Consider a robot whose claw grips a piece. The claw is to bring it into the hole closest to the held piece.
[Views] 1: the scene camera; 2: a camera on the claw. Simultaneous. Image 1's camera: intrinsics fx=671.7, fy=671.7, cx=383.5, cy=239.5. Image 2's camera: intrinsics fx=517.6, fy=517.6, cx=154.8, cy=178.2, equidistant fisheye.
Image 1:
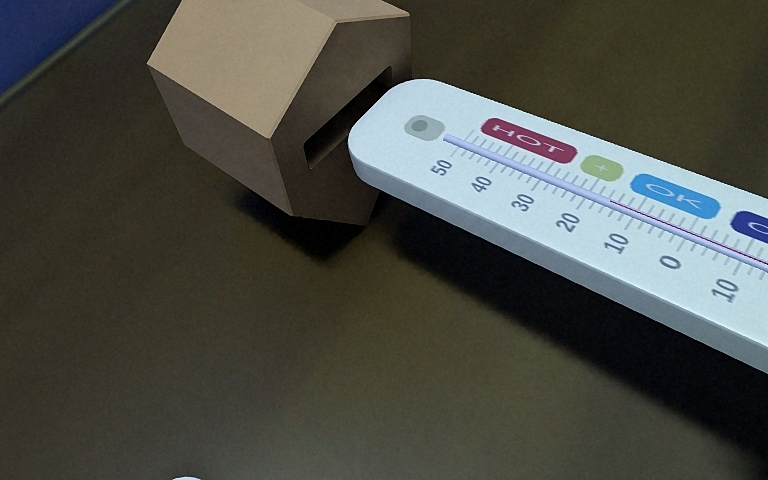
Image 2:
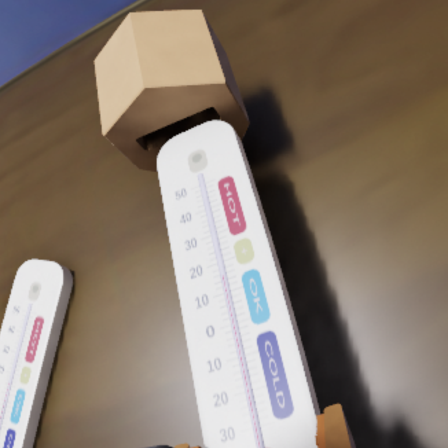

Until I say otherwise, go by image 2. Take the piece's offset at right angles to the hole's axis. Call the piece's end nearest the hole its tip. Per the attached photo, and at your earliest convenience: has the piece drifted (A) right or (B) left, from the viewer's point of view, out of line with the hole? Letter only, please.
A
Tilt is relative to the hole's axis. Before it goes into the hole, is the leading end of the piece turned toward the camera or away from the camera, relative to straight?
away
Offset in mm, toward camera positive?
-1.6 mm
